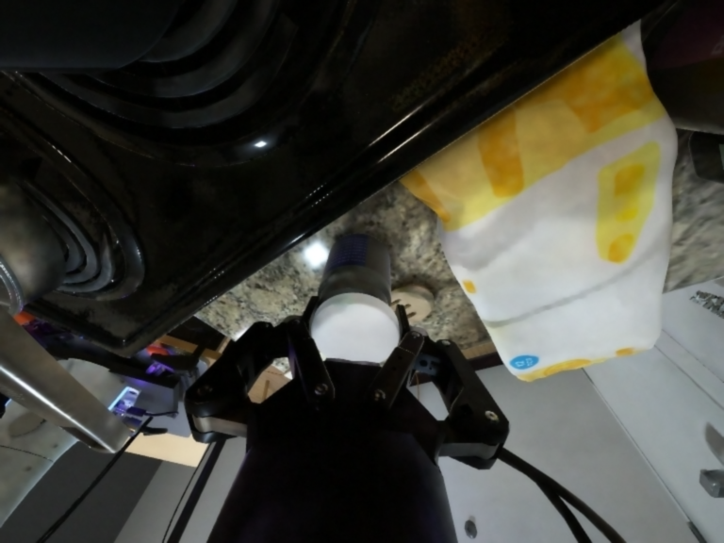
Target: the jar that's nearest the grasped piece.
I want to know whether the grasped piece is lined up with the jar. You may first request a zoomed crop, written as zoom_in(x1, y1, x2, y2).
zoom_in(260, 240, 410, 390)
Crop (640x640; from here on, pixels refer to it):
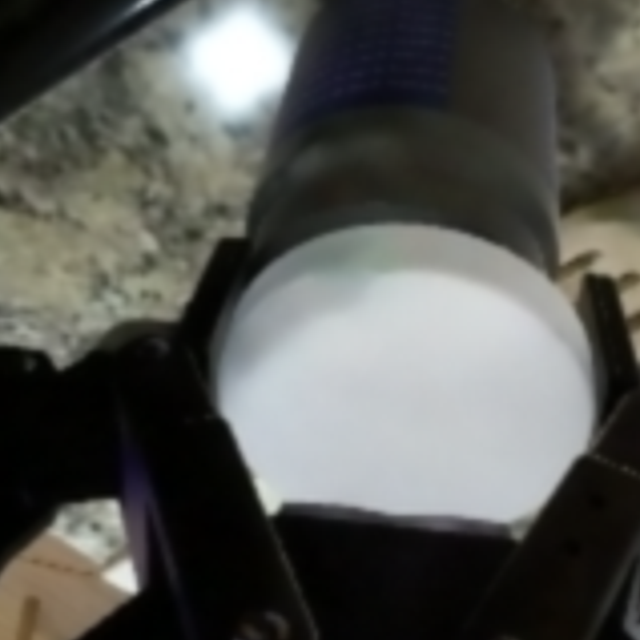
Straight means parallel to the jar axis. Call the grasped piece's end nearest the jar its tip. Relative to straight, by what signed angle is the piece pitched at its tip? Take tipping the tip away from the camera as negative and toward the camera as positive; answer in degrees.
-7°
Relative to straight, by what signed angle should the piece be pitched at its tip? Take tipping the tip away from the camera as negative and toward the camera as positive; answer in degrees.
+7°
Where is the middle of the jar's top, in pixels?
(392, 319)
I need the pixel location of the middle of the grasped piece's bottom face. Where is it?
(408, 370)
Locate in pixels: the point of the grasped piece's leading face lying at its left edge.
(226, 346)
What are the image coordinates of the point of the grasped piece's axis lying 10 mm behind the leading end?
(403, 412)
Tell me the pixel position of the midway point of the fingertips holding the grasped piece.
(416, 282)
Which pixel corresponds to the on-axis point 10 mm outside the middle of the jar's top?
(386, 361)
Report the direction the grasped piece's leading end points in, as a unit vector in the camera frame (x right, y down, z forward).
[0.06, -0.51, 0.86]
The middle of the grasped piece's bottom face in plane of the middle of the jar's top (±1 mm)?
no
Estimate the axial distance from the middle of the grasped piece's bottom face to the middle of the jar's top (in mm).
11.3 mm
